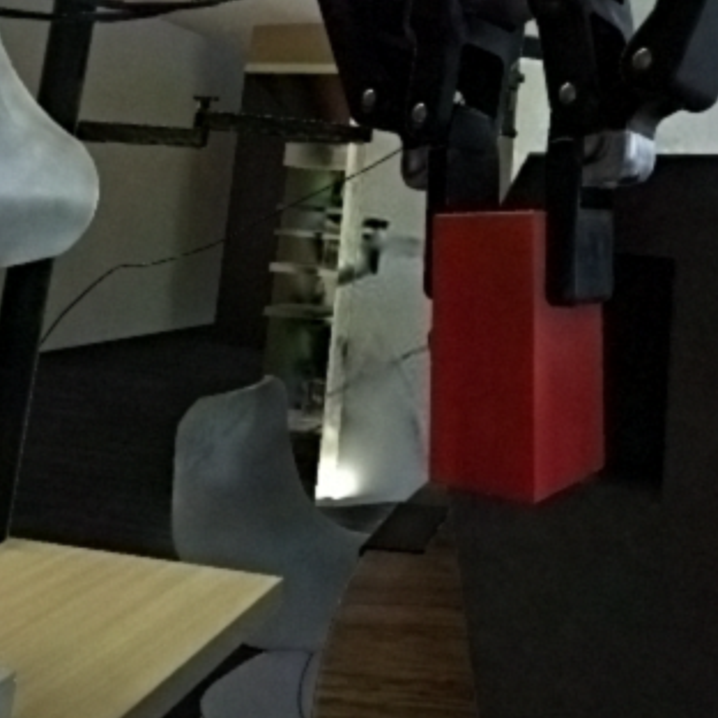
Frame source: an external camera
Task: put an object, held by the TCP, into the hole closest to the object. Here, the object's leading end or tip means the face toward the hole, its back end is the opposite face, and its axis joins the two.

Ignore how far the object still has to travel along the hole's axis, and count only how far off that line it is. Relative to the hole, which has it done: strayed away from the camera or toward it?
away
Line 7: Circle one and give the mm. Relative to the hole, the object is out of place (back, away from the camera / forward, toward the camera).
Back, away from the camera, 4.2 mm
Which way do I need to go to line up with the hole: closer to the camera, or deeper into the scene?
Closer to the camera.
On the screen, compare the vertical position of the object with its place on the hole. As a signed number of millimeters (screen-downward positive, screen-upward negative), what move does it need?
+11.8 mm
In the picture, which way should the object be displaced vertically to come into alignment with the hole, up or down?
Down
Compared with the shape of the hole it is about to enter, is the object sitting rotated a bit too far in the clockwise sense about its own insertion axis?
No
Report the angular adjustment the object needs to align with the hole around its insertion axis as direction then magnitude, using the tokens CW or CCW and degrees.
CW 5
